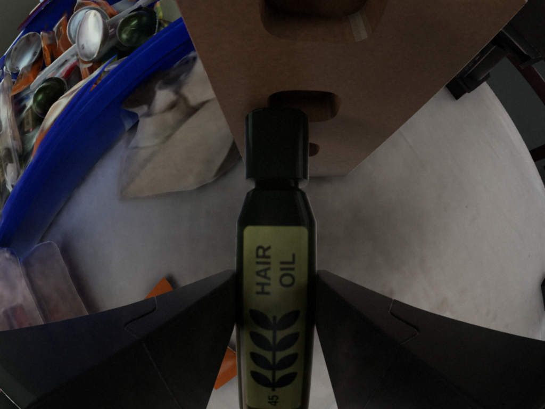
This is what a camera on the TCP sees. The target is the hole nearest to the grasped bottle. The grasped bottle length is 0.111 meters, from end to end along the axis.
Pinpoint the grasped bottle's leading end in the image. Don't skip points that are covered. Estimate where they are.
[277, 118]

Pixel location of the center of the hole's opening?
[303, 107]

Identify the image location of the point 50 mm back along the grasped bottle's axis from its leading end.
[276, 258]

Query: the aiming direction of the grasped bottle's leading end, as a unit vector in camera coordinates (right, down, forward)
[0.01, -0.99, 0.12]

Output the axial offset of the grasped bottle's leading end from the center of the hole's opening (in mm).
1 mm

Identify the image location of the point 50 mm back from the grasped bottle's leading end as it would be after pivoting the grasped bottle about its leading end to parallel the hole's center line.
[277, 258]

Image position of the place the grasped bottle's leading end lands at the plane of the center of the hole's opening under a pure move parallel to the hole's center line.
[277, 115]

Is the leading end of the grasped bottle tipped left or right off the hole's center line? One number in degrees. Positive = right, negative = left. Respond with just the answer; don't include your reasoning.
0

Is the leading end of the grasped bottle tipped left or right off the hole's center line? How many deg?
0°

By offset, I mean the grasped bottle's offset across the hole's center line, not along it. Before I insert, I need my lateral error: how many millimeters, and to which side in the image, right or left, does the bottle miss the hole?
9 mm, left

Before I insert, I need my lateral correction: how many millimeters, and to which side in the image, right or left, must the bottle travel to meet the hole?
9 mm, right

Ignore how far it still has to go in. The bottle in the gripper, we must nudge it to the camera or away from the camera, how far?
To the camera, 5 mm.

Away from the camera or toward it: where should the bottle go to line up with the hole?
Toward it
